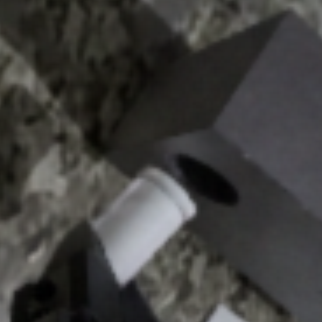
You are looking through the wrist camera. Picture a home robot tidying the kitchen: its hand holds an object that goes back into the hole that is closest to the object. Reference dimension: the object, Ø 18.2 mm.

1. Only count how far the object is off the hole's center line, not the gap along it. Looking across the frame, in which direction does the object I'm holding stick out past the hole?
To the left.
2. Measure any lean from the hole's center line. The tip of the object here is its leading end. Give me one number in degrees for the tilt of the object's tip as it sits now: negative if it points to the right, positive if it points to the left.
-9.7°
